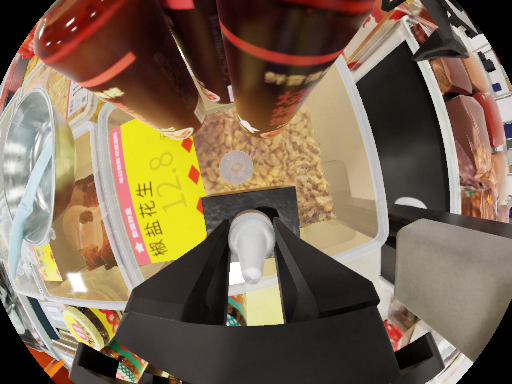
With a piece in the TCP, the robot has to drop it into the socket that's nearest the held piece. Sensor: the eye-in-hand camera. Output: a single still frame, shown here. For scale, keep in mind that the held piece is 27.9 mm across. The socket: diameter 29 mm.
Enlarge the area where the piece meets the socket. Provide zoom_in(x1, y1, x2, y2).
zoom_in(190, 190, 300, 300)
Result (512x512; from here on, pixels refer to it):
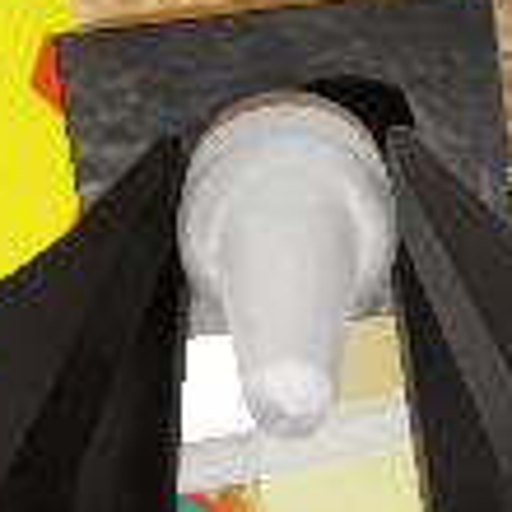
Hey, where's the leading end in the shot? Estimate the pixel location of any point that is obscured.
[286, 185]
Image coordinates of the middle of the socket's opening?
[345, 175]
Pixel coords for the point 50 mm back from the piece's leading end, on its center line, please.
[292, 362]
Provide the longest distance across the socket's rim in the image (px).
201 px
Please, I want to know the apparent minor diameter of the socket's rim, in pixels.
192 px
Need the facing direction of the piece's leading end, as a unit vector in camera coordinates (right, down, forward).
[-0.03, -0.12, 0.99]
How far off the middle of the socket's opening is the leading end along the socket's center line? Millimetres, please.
Hard to tell from nearly end-on: about 0 to 7 mm. A side view would settle it.
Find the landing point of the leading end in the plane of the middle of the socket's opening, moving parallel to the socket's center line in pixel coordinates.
[286, 180]
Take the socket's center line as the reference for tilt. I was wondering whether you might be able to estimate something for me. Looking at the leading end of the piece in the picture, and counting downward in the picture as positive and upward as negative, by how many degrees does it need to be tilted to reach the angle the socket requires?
+4°
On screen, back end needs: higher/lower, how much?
Higher, 4°
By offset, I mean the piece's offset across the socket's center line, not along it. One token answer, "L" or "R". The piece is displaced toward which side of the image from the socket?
L
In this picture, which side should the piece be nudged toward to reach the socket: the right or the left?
It should be nudged toward the right.
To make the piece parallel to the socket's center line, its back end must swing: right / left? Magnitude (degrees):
0 deg
